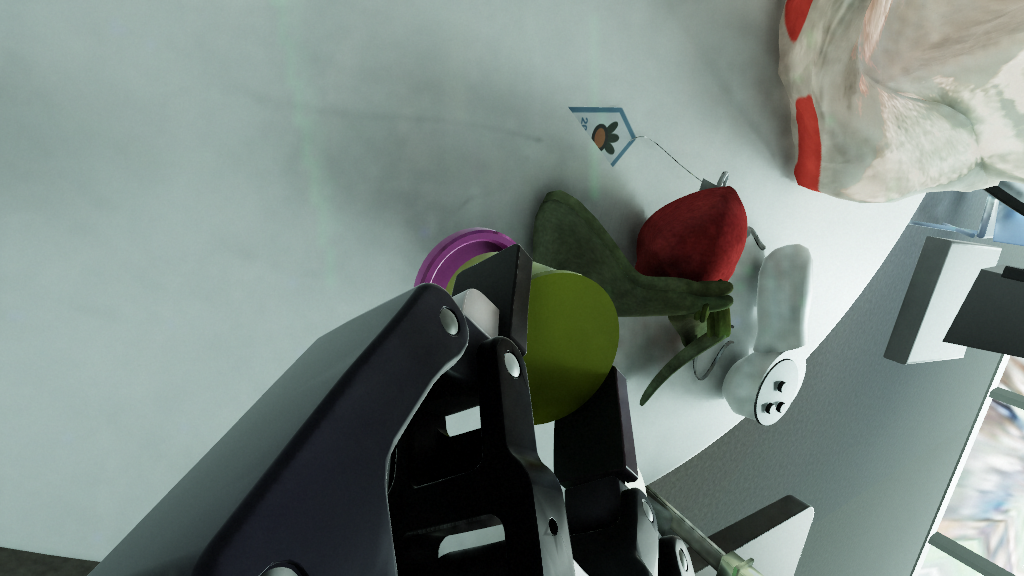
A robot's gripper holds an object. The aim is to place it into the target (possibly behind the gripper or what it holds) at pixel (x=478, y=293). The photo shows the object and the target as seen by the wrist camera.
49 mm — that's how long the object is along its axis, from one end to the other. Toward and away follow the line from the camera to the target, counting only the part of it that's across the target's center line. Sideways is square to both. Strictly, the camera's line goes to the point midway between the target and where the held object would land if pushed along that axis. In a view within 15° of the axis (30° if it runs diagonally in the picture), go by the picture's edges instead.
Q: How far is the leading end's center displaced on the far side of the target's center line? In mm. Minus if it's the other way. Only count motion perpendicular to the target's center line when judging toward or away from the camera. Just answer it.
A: -3.0
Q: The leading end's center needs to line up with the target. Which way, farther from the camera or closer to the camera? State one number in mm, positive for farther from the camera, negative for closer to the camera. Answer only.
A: 3.0
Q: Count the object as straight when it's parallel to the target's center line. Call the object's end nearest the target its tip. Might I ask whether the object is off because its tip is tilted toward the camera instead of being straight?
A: No
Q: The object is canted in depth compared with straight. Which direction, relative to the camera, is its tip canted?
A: Away from the camera
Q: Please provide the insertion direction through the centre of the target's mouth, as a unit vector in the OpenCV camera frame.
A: [-0.55, -0.30, 0.78]
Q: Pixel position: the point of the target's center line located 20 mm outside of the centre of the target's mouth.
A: (505, 311)
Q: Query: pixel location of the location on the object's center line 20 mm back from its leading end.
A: (512, 319)
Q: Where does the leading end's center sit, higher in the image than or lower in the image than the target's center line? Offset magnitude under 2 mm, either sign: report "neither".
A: neither
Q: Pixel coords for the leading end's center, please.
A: (489, 300)
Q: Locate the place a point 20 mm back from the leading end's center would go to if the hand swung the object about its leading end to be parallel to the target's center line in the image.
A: (520, 319)
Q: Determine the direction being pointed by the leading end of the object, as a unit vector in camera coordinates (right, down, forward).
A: [-0.41, -0.30, 0.86]
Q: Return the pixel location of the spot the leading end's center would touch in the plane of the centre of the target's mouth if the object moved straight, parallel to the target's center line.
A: (473, 289)
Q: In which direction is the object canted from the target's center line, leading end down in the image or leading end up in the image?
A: Up
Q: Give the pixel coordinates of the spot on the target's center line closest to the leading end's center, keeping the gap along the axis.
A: (494, 304)
